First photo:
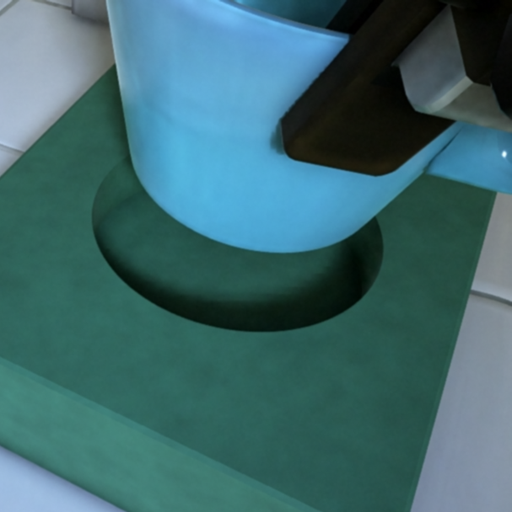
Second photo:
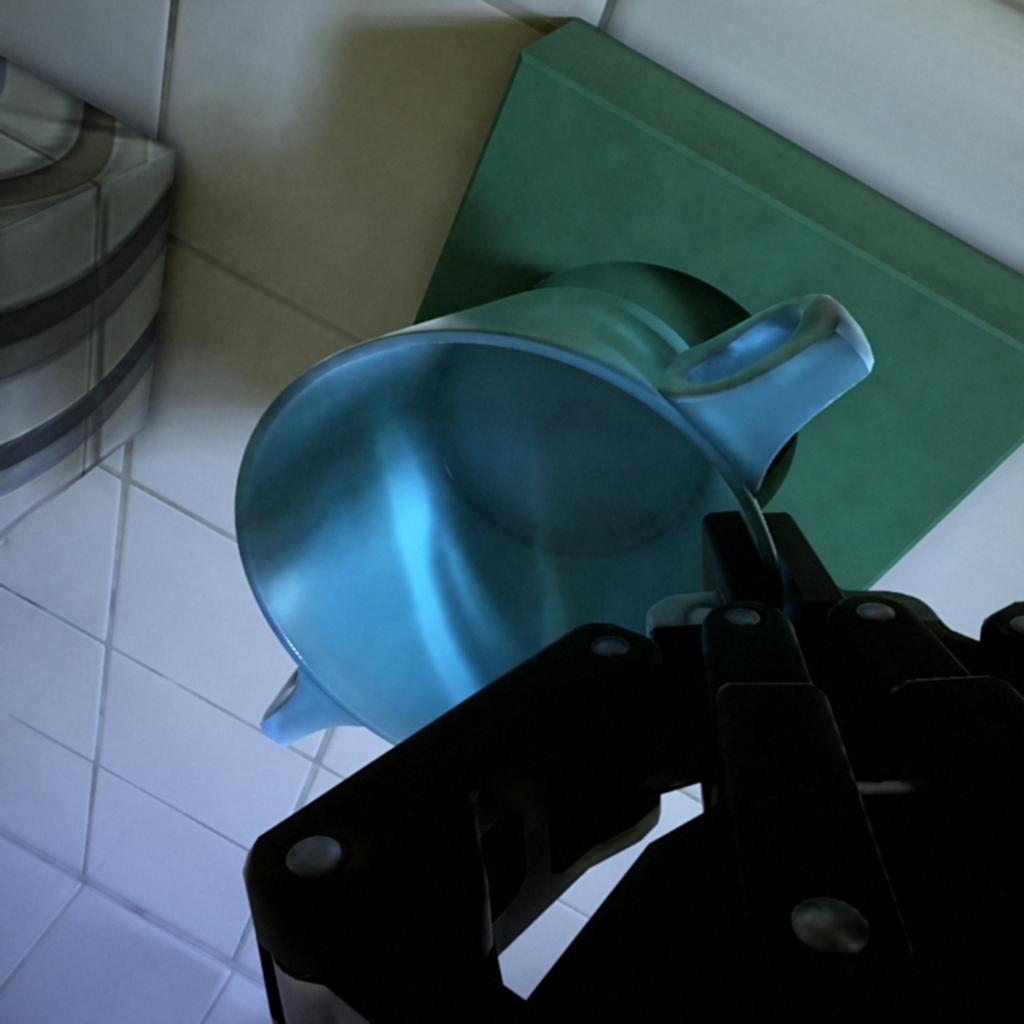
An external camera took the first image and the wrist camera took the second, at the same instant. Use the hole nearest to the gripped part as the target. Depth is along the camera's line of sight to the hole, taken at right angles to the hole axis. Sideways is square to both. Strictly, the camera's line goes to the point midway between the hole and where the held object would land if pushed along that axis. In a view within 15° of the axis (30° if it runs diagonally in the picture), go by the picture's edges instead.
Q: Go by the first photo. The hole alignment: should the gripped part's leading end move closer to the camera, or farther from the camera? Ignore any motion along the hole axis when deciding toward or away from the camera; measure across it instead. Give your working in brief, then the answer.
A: The first photo: leading end at (253, 161), hole at (235, 219)
The second photo: leading end at (572, 423), hole at (628, 418)
Let g be the gap along the axis, d the offset away from the first photo's camera, and s the offset to the right in the first photo
s ≈ 0.8 mm
In the first photo it looks 15.8 mm out along the axis: 0.76 g + 0.65 d = 15.8
In the second photo it looks -10.8 mm across the axis (right is positive): -0.99 d - 0.12 s = -10.8
Solving: g = 11.5 mm, d = 10.8 mm
=> Closer
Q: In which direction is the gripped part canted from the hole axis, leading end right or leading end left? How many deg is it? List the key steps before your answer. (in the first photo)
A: Leading end at (253, 161)
30 mm back along its center line: (287, 62)
If it were straight, that would be at (280, 56)
The difference has a component of 8.2 px right
At about 4.42 px/mm, that's 8.2 / 4.42 = 1.9 mm
Its rear end leans asin(1.9 / 30) = 4° that way, so its leading end points left
=> 4° left
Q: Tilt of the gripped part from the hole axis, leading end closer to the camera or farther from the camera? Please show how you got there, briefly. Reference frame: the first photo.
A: Leading end at (253, 161)
30 mm back along its center line: (287, 62)
If it were straight, that would be at (280, 56)
The difference has a component of 4.0 px closer to the camera
At about 2.23 px/mm, that's 4.0 / 2.23 = 1.8 mm
Its rear end leans asin(1.8 / 30) = 3° that way, so its leading end points farther from the camera
=> Farther
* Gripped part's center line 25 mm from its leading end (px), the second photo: (546, 479)
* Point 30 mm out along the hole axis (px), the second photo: (593, 487)
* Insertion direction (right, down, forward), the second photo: [0.34, -0.56, 0.75]
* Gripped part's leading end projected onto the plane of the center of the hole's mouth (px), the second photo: (586, 399)
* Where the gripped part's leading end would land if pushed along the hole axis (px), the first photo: (244, 195)
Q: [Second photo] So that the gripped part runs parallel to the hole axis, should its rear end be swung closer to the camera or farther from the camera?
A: Farther
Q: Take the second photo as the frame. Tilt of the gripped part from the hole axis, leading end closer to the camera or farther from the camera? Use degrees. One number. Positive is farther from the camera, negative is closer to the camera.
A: 4
